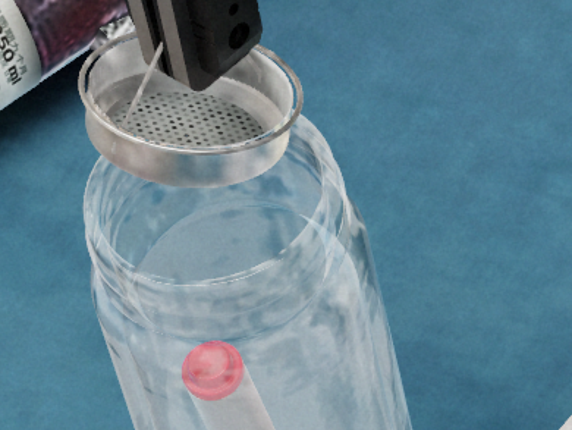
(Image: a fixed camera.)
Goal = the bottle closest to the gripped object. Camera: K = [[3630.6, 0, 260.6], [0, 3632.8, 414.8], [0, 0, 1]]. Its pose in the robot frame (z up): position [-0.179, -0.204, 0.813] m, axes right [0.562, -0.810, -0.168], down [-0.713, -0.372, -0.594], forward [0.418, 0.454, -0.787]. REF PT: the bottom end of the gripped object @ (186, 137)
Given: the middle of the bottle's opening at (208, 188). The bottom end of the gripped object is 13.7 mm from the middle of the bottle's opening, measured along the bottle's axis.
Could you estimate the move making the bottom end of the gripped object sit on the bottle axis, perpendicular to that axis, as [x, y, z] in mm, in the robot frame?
[-1.9, -4.5, 0.0]
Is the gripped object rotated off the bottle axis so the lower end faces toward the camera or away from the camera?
toward
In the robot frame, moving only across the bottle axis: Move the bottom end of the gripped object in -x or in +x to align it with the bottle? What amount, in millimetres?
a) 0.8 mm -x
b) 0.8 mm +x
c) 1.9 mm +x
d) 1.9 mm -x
d
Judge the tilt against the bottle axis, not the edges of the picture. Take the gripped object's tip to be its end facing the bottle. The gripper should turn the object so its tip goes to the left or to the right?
So the tip goes to the right.
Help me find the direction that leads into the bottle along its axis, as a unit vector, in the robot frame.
[0.00, 0.00, -1.00]
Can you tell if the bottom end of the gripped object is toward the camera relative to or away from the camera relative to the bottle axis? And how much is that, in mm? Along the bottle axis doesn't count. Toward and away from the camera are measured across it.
away, 4.6 mm
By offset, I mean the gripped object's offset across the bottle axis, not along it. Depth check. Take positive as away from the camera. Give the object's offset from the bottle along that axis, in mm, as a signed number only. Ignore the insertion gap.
+4.6
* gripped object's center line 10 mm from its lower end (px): (189, 100)
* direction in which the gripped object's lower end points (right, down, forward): [-0.09, 0.78, 0.62]
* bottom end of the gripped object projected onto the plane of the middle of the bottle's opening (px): (197, 175)
